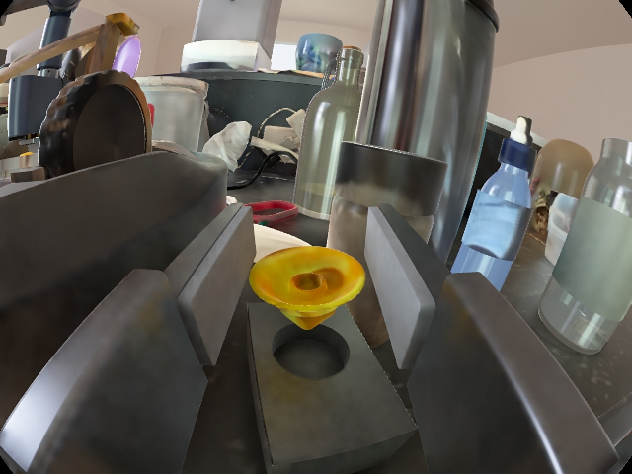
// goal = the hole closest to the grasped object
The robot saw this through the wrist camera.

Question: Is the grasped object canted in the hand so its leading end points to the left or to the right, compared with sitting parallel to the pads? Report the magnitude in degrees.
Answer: 0 deg
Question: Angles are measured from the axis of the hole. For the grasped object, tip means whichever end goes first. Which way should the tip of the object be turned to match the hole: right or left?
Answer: Left
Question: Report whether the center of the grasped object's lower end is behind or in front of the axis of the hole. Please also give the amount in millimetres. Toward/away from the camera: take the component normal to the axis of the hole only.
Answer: 3 mm behind
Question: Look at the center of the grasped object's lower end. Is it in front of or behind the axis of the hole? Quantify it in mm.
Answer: 3 mm behind
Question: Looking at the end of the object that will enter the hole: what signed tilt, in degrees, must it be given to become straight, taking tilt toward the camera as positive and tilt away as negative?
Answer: 2°
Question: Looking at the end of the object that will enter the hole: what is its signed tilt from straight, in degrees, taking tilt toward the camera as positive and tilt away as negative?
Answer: -2°
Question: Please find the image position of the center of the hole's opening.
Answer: (311, 347)
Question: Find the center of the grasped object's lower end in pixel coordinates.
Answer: (307, 312)
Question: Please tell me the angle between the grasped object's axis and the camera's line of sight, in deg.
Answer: 49
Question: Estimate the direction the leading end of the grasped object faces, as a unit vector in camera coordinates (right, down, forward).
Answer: [-0.01, 0.91, 0.41]
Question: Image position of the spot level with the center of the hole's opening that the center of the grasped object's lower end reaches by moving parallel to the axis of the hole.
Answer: (303, 340)
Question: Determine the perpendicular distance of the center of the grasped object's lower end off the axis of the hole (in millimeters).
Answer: 5
